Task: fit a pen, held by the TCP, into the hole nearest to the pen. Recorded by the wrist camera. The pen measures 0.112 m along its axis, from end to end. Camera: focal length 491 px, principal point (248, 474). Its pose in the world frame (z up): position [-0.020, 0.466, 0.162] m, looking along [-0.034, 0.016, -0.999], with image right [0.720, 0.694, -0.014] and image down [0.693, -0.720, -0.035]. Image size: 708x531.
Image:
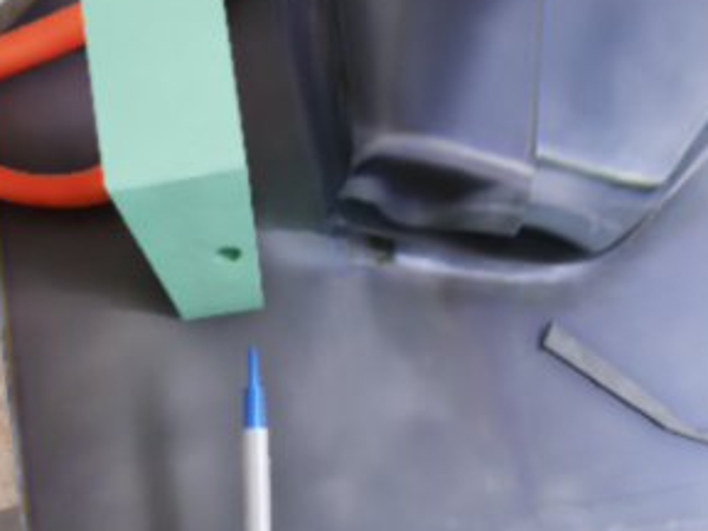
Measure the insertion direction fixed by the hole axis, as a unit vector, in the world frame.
[-0.79, 0.62, 0.00]
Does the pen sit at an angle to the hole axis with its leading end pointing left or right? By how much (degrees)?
right, 6°
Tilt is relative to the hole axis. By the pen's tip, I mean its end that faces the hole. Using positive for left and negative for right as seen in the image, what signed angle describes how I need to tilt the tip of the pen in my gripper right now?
6°
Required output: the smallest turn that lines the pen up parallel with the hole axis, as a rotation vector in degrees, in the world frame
[-3, -4, 6]
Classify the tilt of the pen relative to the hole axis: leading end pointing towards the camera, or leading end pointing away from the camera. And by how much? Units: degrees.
towards, 4°
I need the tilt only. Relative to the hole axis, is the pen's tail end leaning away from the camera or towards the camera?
away
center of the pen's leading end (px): (252, 347)
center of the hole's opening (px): (225, 255)
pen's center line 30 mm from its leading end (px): (256, 483)
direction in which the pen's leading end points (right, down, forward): [-0.03, -1.00, -0.04]
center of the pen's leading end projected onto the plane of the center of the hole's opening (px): (239, 253)
